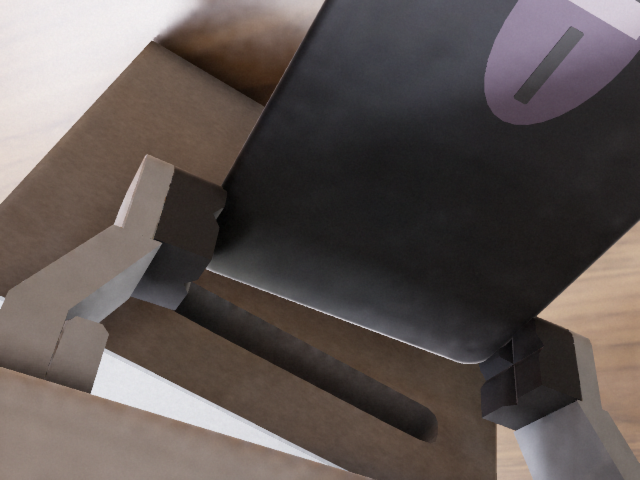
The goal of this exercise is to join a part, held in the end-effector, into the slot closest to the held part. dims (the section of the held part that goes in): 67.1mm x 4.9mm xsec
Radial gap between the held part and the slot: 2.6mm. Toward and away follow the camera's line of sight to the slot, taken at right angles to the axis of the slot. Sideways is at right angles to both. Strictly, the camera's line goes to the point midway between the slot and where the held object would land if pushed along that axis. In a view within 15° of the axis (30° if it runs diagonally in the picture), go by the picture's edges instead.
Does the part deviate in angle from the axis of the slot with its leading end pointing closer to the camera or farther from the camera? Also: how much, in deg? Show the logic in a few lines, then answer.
If it were straight, the part would be seen about 49° from end-on
It's seen about 50° from end-on
Its rear end leans 50 - 49 = 1° farther from the camera, so its leading end points closer to the camera
=> closer, 1°
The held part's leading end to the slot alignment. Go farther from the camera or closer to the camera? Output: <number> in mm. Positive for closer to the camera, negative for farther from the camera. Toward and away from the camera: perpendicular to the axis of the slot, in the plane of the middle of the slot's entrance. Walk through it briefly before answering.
Leading end at (340, 315), slot at (300, 358)
Gap along the axis ≈ 19.5 mm
Pushed straight in, it lands at (295, 366)
Its miss has a component of 9.5 px closer to the camera
Scale that way ≈ 3.34 px/mm
Offset = 9.5 / 3.34 = 2.8 mm
=> -2.8
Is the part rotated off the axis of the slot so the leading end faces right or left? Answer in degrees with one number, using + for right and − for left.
1
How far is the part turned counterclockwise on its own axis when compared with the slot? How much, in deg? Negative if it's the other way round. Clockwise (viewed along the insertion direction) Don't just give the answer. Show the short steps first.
Across its leading end, its midline runs from (193, 260) to (469, 362)
Matched to the slot, that would run from (200, 240) to (471, 384)
So it's rolled about 11° counterclockwise
=> 11
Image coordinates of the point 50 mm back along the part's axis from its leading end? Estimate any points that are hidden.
(494, 126)
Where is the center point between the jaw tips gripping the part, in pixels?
(369, 264)
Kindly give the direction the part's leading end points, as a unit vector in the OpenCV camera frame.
[-0.47, 0.66, 0.59]
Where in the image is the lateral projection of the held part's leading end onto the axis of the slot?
(345, 306)
